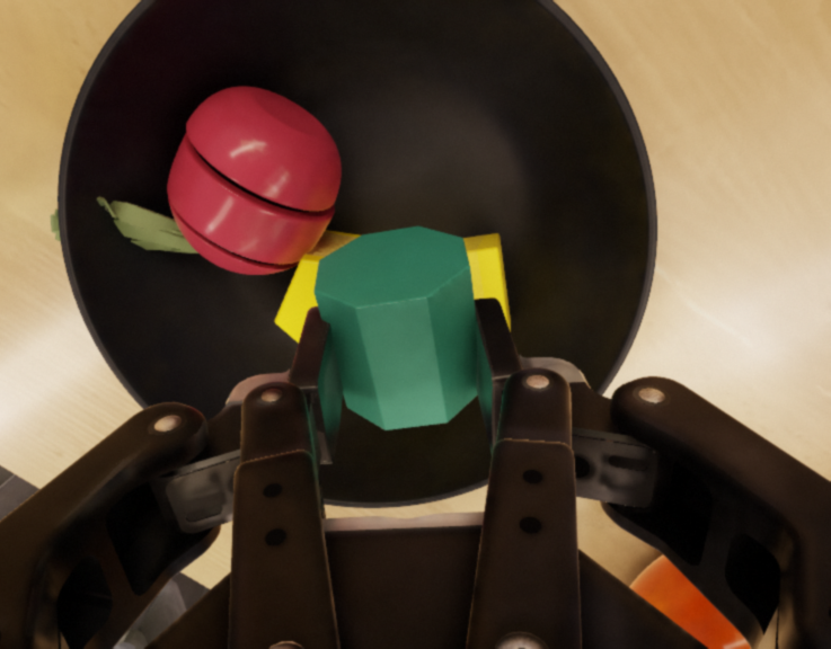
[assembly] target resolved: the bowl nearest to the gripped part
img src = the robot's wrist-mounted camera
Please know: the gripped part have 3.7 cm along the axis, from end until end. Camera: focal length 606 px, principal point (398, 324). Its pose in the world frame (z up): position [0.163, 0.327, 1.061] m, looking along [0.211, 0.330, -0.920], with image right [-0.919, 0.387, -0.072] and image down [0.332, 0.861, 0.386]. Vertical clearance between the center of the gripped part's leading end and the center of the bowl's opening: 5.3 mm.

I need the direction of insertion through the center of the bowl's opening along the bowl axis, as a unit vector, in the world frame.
[0.00, 0.00, -1.00]
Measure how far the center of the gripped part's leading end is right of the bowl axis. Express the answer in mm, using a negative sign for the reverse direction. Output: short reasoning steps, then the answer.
Leading end at (401, 288), bowl at (350, 267)
Gap along the axis ≈ 5.3 mm
Pushed straight in, it lands at (402, 282)
Its miss has a component of 54.6 px right
Scale that way ≈ 3.45 px/mm
Offset = 54.6 / 3.45 = 15.8 mm
Answer: 15.8
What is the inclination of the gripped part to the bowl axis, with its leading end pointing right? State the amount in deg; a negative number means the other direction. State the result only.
-8
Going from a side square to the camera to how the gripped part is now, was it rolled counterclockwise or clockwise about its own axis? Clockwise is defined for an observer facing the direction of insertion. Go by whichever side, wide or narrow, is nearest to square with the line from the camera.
Counterclockwise
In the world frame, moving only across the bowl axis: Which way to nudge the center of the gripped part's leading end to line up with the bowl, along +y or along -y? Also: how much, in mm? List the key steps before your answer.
Move right ≈ -15.8 mm, along [-0.75, 0.66, 0.00]
Move farther from the camera ≈ 0.8 mm, along [0.66, 0.75, 0.00]
y: -15.8 × 0.66 + 0.8 × 0.75 = -9.8 mm
Answer: -y, 9.8 mm
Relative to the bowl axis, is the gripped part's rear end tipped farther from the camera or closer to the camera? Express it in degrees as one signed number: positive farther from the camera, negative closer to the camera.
9
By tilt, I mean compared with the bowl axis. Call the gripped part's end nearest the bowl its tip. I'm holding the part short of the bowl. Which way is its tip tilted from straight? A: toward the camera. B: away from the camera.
A
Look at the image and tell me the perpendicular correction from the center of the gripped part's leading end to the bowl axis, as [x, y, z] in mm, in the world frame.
[12.4, -9.8, 0.0]
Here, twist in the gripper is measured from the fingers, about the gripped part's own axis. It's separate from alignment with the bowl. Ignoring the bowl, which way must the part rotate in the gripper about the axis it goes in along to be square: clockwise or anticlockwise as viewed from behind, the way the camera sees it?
clockwise
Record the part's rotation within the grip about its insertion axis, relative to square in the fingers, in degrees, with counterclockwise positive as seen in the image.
+5°
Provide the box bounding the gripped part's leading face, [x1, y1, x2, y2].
[356, 224, 442, 346]
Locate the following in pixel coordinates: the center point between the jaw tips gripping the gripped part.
(405, 335)
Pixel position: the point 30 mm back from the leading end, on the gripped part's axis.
(403, 351)
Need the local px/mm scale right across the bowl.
3.5
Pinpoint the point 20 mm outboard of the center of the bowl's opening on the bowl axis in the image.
(338, 290)
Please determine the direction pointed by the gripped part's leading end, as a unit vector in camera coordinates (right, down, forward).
[-0.01, -0.56, 0.83]
